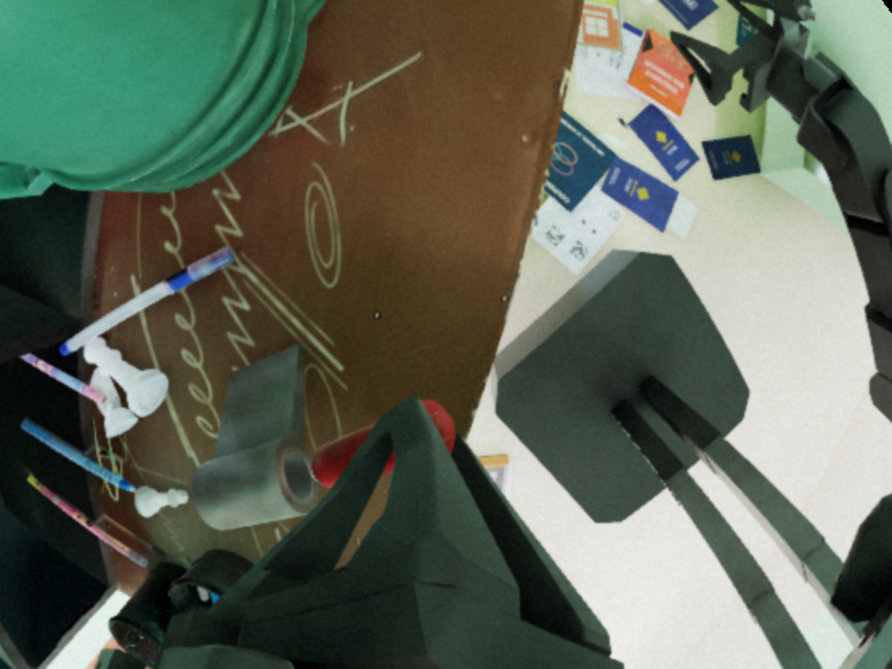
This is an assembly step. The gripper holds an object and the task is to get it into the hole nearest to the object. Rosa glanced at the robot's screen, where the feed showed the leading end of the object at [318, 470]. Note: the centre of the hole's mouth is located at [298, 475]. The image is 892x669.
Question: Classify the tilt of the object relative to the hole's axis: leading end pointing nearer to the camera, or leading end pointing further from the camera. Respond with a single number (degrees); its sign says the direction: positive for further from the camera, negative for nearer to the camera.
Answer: 26
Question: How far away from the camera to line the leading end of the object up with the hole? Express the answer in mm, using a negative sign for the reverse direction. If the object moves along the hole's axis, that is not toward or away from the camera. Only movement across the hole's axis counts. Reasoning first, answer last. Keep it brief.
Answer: Leading end at [318, 470], hole at [298, 475]
Gap along the axis ≈ 4.8 mm
Pushed straight in, it lands at [308, 473]
Its miss has a component of 10.2 px further from the camera
Scale that way ≈ 1.26 px/mm
Offset = 10.2 / 1.26 = 8.1 mm
Final answer: -8.1
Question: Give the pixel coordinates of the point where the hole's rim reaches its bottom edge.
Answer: [304, 498]
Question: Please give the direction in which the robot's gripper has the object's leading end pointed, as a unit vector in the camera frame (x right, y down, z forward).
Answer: [-0.68, 0.37, 0.64]
